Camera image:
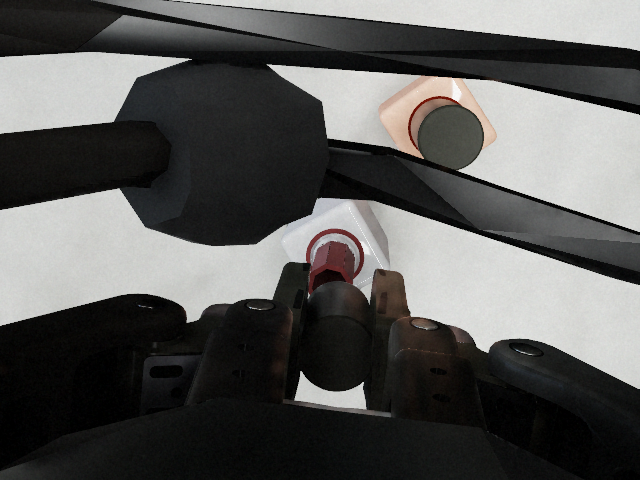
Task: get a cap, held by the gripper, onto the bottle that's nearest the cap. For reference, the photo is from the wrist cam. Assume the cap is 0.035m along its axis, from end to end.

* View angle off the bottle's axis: 17 degrees
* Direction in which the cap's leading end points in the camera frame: [0.03, -0.15, 0.99]
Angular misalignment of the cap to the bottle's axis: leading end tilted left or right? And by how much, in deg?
1 degree left
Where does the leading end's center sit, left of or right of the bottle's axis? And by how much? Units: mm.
3.1 mm right
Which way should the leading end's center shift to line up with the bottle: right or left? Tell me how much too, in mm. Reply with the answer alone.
3.1 mm left
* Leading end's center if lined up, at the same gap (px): [327, 301]
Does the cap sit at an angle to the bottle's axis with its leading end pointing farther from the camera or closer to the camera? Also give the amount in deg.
4 degrees farther
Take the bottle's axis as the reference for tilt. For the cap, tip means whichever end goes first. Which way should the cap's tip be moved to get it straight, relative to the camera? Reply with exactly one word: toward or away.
toward
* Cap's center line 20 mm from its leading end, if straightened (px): [333, 340]
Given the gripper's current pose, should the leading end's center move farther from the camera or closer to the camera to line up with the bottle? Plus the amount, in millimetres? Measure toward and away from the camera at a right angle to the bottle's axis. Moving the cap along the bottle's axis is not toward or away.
2.6 mm closer
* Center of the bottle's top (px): [329, 286]
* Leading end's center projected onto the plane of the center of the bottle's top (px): [339, 297]
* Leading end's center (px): [337, 313]
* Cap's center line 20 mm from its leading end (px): [337, 335]
